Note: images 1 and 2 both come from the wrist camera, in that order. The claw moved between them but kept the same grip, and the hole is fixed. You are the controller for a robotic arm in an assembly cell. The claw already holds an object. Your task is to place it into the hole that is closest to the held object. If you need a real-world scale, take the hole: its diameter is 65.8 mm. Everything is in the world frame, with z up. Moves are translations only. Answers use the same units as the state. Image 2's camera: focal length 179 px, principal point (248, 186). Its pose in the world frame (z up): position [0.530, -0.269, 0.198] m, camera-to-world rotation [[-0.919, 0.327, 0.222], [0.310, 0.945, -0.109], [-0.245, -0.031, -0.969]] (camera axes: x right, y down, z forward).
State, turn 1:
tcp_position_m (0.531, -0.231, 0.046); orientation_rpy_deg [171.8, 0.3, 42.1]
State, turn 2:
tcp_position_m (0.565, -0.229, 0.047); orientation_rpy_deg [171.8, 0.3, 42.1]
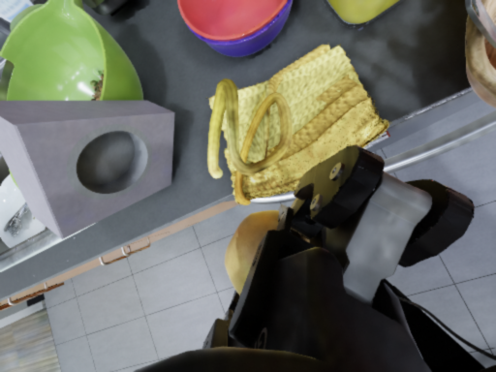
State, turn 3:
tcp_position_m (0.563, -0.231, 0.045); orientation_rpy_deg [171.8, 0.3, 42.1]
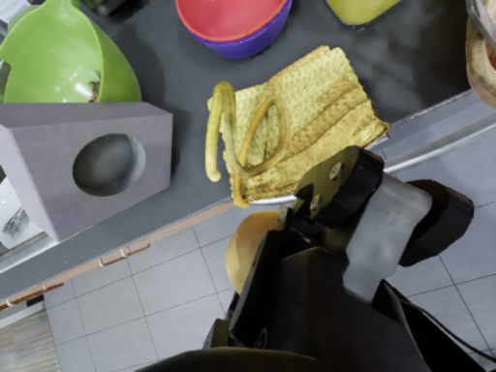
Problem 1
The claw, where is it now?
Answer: (0.563, -0.231, 0.045)
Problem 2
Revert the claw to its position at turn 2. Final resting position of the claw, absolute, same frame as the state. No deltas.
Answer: (0.565, -0.229, 0.047)
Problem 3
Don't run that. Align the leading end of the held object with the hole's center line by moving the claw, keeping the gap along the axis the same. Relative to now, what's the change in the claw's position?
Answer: (0.001, 0.001, -0.003)
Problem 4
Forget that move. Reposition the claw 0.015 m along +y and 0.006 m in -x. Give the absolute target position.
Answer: (0.557, -0.216, 0.045)
